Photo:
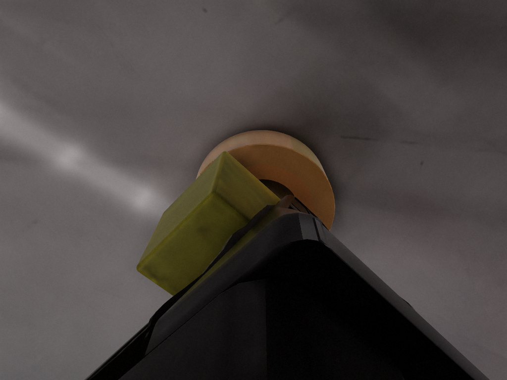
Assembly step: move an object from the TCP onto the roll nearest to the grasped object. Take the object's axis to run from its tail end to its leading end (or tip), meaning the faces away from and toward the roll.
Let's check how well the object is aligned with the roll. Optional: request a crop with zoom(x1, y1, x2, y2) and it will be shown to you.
zoom(120, 60, 400, 340)
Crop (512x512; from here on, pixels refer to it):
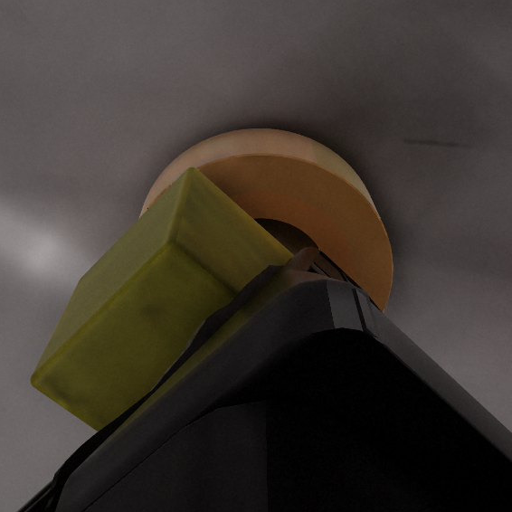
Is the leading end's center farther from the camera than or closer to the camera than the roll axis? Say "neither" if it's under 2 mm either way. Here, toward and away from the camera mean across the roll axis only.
Farther
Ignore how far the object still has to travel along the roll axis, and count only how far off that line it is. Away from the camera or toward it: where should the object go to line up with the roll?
Toward it
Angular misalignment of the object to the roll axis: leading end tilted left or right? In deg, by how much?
0.7 degrees right
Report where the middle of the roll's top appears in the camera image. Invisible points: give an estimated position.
(259, 280)
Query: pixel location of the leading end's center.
(256, 326)
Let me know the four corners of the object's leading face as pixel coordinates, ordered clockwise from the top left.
(192, 162), (425, 370), (309, 458), (77, 280)
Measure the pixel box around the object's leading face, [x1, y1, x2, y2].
[77, 162, 425, 458]
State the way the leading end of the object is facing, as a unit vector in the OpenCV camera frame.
[0.01, -0.42, 0.91]
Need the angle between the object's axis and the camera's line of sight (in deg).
32.8
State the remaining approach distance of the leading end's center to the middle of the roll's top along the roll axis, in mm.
11.5 mm
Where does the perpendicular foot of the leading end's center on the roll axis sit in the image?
(261, 313)
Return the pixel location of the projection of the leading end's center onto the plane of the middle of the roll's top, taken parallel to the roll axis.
(255, 293)
